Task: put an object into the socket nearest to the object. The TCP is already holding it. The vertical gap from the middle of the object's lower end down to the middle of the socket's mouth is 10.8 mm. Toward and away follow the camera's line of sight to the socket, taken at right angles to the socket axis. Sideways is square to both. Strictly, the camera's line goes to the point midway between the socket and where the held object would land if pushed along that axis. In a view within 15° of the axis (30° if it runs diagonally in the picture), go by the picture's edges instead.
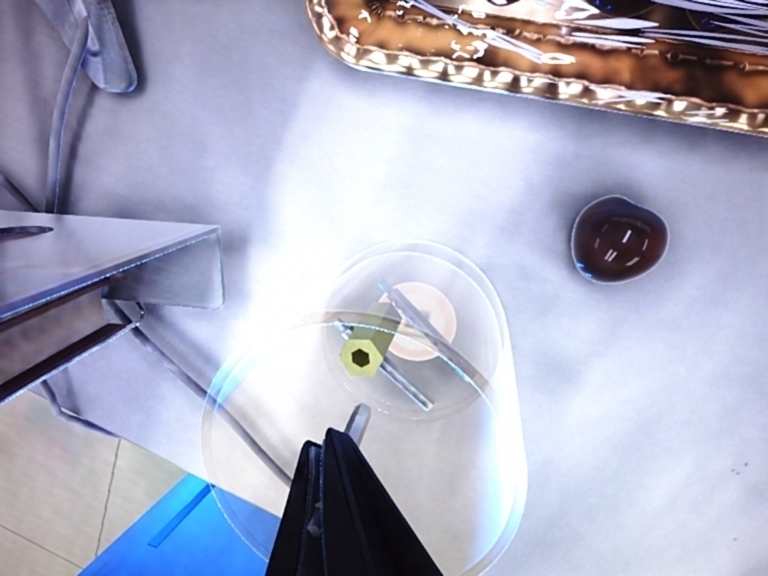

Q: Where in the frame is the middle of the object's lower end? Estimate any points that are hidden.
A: [363, 410]
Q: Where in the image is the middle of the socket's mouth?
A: [360, 358]
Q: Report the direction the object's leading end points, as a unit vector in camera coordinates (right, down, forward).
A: [0.19, -0.32, 0.93]
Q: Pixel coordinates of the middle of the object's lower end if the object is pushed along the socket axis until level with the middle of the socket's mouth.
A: [371, 392]
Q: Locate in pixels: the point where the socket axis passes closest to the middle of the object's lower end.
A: [351, 373]
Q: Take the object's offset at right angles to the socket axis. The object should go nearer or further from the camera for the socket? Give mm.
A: Nearer, 9.6 mm.
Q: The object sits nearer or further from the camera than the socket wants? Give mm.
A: Further, 9.6 mm.
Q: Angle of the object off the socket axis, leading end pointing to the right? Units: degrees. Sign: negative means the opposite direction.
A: -1
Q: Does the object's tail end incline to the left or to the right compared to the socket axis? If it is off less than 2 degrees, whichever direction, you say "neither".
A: neither
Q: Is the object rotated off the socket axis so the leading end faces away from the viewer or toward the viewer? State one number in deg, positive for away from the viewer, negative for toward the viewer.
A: -1
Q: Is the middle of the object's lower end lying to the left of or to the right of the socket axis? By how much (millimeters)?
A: Right, 8.1 mm
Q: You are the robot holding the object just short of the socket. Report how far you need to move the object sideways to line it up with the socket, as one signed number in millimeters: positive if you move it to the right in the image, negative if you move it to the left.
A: -8.1 mm
